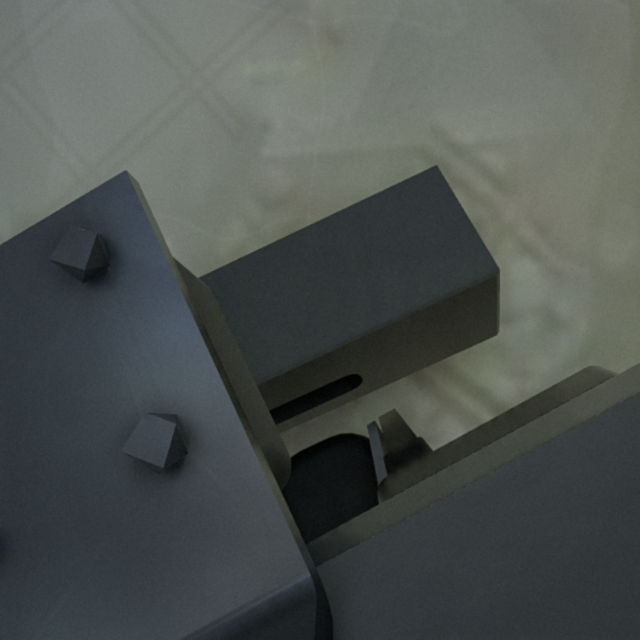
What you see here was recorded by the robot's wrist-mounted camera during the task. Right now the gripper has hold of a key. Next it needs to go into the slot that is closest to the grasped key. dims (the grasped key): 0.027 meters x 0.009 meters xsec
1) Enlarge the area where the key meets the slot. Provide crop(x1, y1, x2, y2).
crop(190, 320, 450, 580)
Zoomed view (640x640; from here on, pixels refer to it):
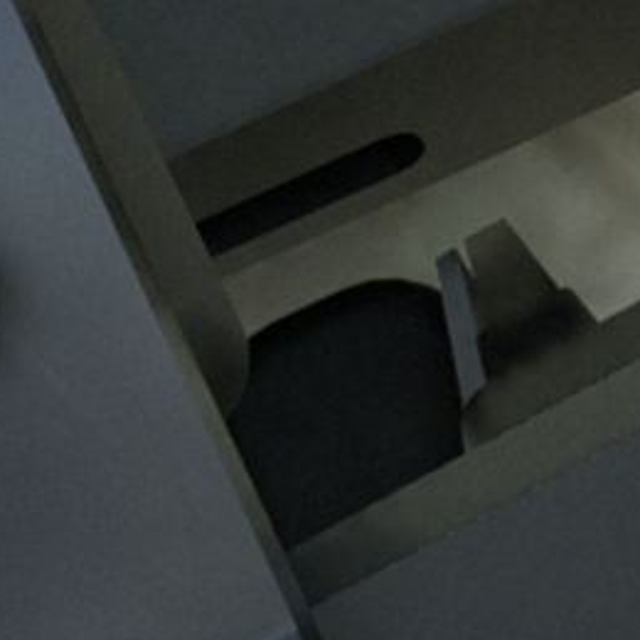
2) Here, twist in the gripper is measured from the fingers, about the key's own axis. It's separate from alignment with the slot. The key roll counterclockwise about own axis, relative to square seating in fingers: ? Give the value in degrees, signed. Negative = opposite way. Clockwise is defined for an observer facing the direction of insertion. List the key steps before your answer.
Across its leading end, its midline runs from (224,345) to (397,265)
Square in the fingers, that would run from (226,346) to (396,263)
So it's rolled about 5° clockwise
Answer: -5
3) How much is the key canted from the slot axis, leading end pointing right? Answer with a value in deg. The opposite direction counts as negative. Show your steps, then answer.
Leading end at (311,305)
10 mm back along its center line: (355,408)
If it were straight, that would be at (350,408)
The difference has a component of 4.6 px right
At about 11.33 px/mm, that's 4.6 / 11.33 = 0.4 mm
Its tail end leans asin(0.4 / 10) = 2° that way, so its leading end points left
Answer: -2
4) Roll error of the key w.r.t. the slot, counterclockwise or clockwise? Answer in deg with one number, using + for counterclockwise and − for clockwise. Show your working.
Across its leading end, its midline runs from (224,345) to (397,265)
Matched to the slot, that would run from (226,346) to (397,264)
So it's rolled about 4° clockwise
Answer: -4
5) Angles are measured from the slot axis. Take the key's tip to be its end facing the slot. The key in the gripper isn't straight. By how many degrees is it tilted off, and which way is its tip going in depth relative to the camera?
5°, tip toward the camera
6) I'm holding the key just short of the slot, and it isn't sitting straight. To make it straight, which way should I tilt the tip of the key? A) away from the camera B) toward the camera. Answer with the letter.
A
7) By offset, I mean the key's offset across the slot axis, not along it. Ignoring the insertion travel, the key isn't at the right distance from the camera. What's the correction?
Bring it closer to the camera.
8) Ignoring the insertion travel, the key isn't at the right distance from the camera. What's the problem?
It's too far from the camera.
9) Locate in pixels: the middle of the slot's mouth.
(280,206)
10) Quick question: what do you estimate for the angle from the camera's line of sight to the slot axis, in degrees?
69 deg
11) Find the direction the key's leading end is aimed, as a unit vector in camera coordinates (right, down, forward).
[-0.39, -0.84, 0.36]
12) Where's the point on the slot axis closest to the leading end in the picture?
(308,278)
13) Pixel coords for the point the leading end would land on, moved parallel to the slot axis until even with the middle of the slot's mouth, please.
(284,235)
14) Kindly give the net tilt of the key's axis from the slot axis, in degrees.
6 deg
